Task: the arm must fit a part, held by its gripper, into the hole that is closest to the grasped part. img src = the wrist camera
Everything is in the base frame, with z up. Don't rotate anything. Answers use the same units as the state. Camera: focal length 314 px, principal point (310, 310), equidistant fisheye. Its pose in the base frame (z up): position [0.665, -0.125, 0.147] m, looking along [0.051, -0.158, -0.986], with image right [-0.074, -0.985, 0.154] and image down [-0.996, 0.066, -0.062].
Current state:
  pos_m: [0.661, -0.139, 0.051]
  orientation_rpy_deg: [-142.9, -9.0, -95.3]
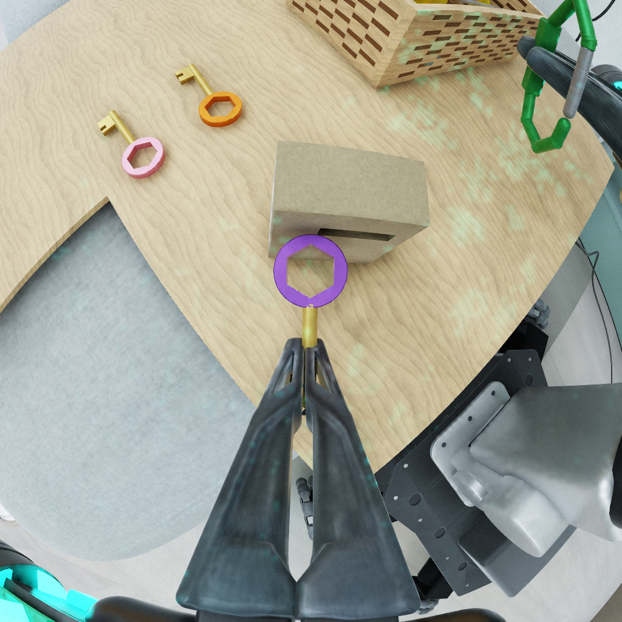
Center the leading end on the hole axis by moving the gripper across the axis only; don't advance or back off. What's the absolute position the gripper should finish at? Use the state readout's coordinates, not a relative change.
[0.660, -0.154, 0.049]
